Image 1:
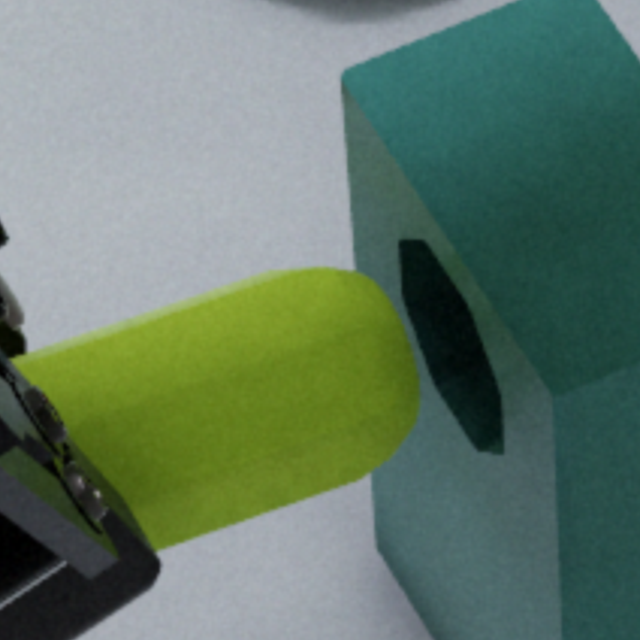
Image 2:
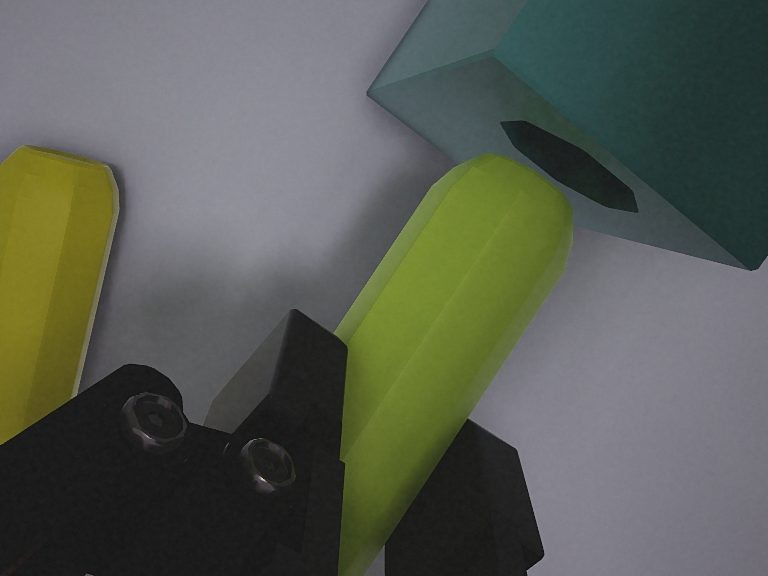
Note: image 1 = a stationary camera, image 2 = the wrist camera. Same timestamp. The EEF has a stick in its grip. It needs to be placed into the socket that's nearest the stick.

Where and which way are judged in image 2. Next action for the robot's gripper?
Swing the stick's rear end 4.4° farther from the camera, pivoting on its leading end. Shift the stick 3 mm right. Then push it straight in.
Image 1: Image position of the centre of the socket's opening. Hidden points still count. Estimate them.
(451,346)
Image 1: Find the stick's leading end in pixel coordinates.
(387,349)
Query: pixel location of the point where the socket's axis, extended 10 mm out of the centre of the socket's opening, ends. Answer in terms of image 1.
(346,390)
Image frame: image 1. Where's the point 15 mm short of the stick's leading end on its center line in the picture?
(229,404)
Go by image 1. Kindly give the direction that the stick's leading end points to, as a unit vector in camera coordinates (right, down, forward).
[0.90, -0.32, 0.29]
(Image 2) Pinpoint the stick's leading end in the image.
(526,183)
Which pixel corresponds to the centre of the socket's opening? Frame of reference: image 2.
(568,167)
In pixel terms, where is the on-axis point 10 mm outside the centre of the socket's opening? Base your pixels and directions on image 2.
(523,231)
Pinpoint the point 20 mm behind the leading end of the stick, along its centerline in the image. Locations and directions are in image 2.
(440,313)
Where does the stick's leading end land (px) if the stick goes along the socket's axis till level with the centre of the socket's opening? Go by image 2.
(547,153)
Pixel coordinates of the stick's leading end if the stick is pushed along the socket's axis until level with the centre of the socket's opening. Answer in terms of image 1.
(435,329)
